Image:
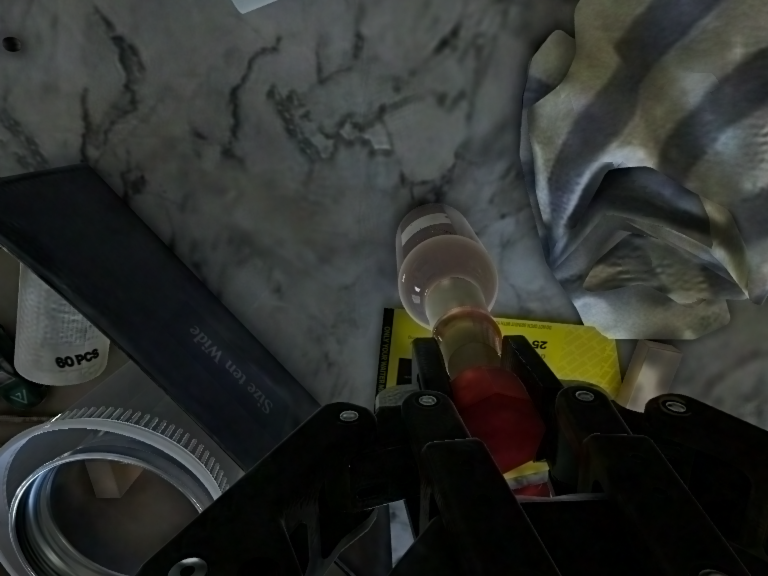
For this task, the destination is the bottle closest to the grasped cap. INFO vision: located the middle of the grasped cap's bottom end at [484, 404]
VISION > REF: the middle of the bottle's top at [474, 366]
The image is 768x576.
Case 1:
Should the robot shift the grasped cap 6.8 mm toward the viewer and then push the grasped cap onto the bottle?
No. That move goes the wrong way. Tilt the grasped cap's back end 4° to the left, pivoting on its leading end. Shift the grasped cap 6.8 mm away from the viewer. Then guide it straight on.
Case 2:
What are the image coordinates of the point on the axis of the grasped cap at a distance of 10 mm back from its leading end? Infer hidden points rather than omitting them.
[493, 424]
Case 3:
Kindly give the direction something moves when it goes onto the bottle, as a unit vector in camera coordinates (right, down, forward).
[0.01, -0.33, 0.94]
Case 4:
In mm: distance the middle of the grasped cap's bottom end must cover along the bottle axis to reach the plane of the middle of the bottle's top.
34.2 mm
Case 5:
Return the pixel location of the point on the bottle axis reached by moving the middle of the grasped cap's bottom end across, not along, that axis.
[493, 424]
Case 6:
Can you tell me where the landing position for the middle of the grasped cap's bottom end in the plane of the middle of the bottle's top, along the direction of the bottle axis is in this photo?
[467, 349]
